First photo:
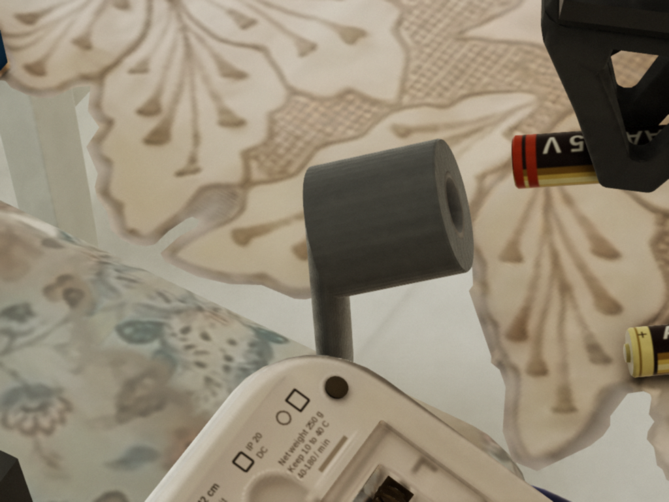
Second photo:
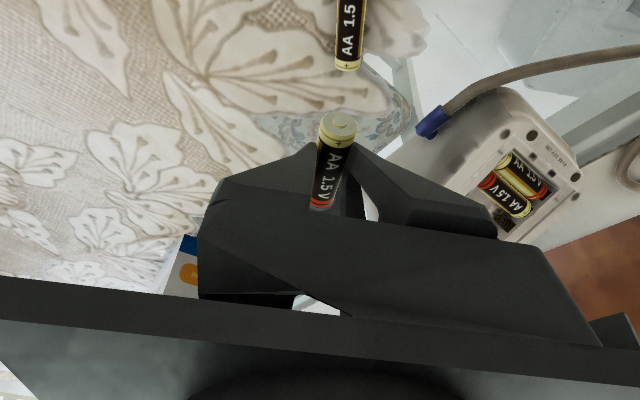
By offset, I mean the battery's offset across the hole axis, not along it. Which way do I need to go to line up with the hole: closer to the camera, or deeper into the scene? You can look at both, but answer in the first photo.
Deeper into the scene.
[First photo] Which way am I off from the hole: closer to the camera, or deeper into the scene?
Closer to the camera.
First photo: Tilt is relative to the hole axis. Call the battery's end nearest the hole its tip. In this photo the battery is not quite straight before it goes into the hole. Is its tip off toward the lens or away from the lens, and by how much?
Toward the lens, 5°
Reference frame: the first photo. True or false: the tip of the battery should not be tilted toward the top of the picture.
True
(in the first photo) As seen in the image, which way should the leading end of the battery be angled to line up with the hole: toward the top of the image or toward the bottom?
bottom
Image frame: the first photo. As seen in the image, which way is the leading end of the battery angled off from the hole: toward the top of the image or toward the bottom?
top
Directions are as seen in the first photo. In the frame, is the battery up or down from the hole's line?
It's up from the line in the frame.
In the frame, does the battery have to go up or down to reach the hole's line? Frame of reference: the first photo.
It has to go down in the frame.
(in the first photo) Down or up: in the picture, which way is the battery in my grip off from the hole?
up
